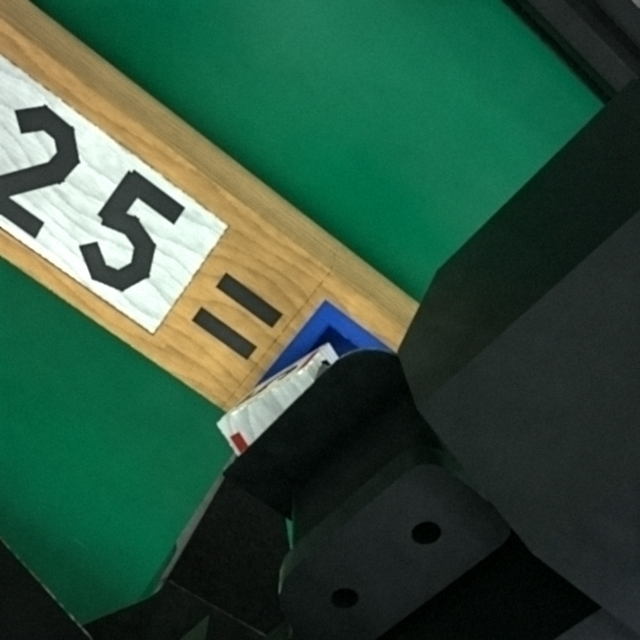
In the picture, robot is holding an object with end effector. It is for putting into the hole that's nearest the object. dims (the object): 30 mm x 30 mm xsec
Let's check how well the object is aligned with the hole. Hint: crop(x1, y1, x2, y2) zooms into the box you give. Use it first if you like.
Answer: crop(130, 250, 470, 590)
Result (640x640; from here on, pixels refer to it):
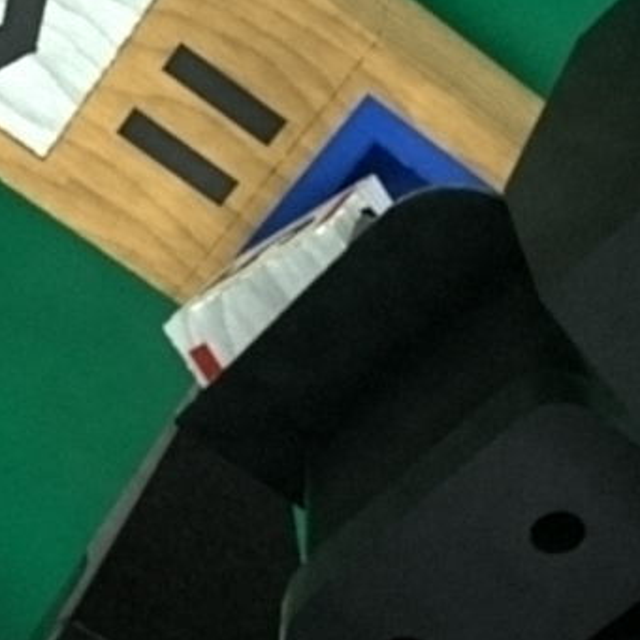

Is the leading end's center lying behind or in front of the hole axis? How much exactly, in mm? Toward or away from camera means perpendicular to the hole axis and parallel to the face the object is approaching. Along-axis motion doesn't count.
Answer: behind, 3.4 mm

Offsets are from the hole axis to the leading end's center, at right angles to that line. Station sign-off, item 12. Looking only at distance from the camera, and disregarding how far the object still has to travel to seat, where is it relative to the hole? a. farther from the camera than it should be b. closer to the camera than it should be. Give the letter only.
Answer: a

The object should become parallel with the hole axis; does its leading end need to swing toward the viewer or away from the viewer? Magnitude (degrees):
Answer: toward, 7.3 degrees

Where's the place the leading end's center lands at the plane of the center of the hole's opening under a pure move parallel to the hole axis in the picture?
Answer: (352,277)

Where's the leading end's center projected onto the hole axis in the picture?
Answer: (390,280)

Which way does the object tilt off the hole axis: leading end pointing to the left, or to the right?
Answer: right

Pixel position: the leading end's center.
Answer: (349,293)

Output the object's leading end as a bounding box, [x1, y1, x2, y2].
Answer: [230, 172, 474, 406]

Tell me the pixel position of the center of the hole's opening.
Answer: (391,265)

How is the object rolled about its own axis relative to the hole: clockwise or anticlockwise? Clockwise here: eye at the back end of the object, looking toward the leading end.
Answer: clockwise

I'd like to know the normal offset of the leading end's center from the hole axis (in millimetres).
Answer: 7.2 mm

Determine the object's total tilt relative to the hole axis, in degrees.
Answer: 11.3 degrees
